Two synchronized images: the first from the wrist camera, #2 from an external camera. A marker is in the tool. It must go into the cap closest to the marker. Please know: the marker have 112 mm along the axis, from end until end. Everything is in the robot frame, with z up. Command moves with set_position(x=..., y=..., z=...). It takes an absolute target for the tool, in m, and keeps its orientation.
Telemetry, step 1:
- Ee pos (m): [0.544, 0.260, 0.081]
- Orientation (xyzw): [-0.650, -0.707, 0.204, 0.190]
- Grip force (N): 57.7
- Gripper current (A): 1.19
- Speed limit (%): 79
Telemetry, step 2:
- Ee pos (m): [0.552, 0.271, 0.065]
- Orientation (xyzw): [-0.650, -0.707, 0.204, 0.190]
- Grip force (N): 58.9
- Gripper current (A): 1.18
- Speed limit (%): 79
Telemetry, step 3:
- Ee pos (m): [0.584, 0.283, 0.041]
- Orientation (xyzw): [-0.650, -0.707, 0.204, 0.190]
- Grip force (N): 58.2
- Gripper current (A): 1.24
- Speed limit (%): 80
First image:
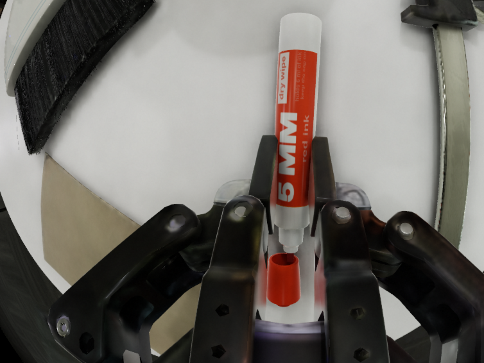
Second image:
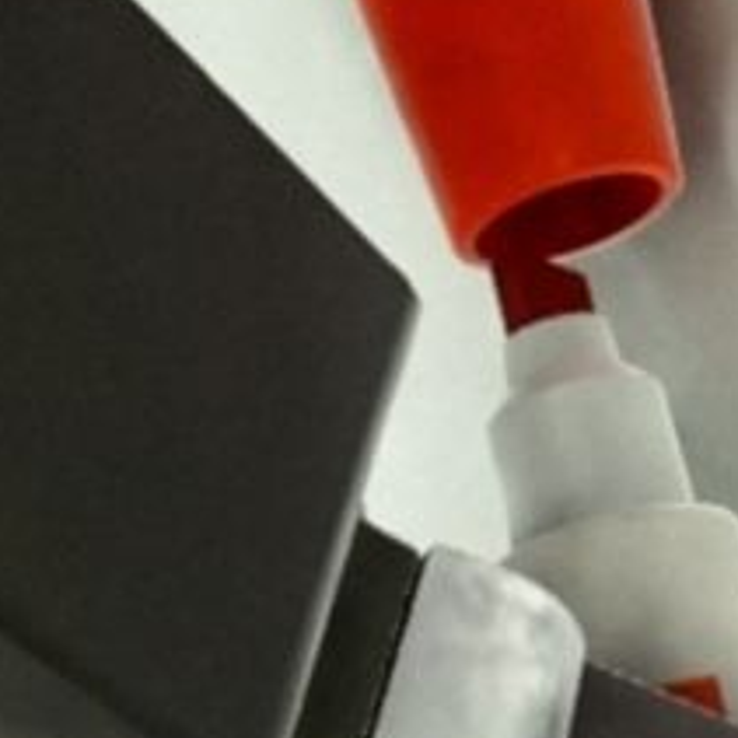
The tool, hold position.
set_position(x=0.584, y=0.283, z=0.041)
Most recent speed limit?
80%
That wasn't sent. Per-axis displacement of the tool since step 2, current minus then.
[0.032, 0.012, -0.024]
